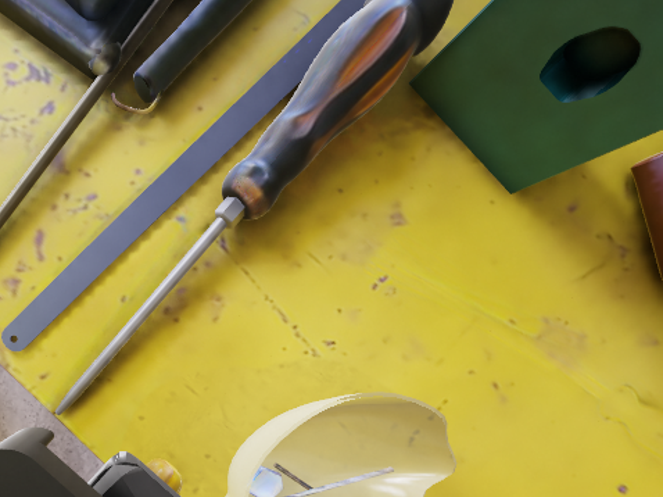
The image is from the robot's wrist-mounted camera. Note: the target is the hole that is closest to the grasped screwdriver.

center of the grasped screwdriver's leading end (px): (172, 467)
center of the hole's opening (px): (585, 67)
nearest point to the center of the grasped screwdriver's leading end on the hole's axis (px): (166, 468)
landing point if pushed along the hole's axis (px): (552, 104)

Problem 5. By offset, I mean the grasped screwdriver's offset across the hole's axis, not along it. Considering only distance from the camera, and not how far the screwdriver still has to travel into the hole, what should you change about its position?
Move it closer to the camera
